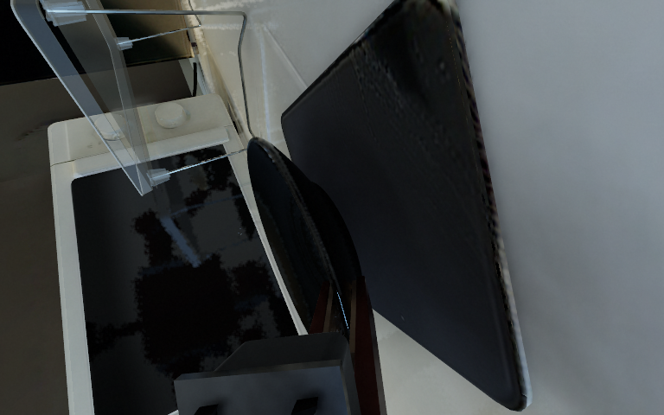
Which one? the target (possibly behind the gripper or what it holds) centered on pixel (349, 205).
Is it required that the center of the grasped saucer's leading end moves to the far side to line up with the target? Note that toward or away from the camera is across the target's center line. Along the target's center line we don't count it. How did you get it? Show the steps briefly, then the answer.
Leading end at [328, 242], target at [349, 205]
Gap along the axis ≈ 12.1 mm
Pushed straight on, it lands at [344, 235]
Its miss has a component of 15.3 px to the far side
Scale that way ≈ 0.57 px/mm
Offset = 15.3 / 0.57 = 26.8 mm
Answer: no
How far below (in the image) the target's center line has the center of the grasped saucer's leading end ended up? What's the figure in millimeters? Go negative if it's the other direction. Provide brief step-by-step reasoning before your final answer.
Leading end at [328, 242], target at [349, 205]
Gap along the axis ≈ 12.1 mm
Pushed straight on, it lands at [344, 235]
Its miss has a component of 26.3 px toward the bottom of the picture
Scale that way ≈ 1.58 px/mm
Offset = 26.3 / 1.58 = 16.6 mm
Answer: 16.6
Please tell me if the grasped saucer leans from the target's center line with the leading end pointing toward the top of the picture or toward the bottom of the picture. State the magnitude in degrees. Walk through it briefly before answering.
Leading end at [328, 242]
20 mm back along its center line: [300, 253]
If it were straight, that would be at [300, 253]
The difference has a component of 0.5 px toward the bottom of the picture
At about 1.57 px/mm, that's 0.5 / 1.57 = 0.3 mm
Its tail end leans asin(0.3 / 20) = 1° that way, so its leading end points toward the top of the picture
Answer: 1 deg up
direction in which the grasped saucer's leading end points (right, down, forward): [0.88, -0.33, 0.34]
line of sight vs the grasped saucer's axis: 73 deg
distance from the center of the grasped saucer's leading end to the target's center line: 31.5 mm
